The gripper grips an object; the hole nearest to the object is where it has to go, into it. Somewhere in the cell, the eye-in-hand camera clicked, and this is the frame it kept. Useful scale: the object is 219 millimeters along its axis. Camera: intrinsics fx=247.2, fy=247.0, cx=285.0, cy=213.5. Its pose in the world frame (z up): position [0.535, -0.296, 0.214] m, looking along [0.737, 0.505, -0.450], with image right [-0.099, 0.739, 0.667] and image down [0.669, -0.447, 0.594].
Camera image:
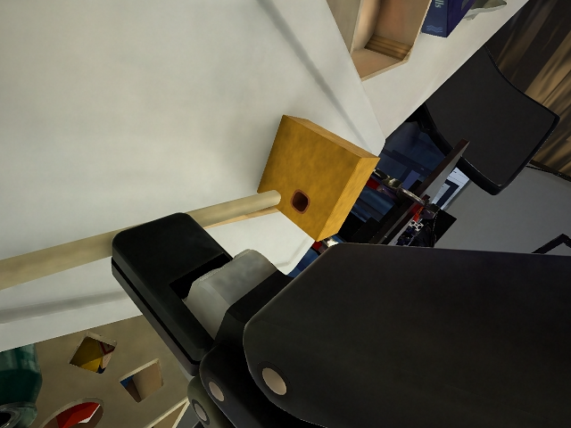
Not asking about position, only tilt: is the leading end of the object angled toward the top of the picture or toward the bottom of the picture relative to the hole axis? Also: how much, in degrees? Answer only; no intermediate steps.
up, 4.3°
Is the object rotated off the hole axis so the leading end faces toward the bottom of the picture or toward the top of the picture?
up
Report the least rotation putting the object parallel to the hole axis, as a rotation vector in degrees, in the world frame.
[2, -1, -4]
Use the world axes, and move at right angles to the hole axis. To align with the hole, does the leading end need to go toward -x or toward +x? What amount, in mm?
+x, 9.1 mm
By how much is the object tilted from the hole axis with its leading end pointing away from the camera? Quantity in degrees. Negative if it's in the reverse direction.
-0.6
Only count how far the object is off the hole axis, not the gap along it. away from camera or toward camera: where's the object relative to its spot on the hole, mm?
toward camera, 9.3 mm
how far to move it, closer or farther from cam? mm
farther, 9.3 mm
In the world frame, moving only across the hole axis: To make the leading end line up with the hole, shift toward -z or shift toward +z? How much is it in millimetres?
-z, 3.6 mm
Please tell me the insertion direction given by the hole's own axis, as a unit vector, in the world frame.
[0.37, 0.93, 0.00]
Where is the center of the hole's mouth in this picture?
(299,201)
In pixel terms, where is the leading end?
(275,197)
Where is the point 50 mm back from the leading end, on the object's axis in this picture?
(171,226)
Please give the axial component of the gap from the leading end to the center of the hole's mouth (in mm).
29.1 mm
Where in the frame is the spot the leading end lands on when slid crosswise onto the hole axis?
(264,209)
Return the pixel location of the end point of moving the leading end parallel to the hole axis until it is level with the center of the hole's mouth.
(311,191)
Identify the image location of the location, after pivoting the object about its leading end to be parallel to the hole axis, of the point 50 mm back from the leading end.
(168,214)
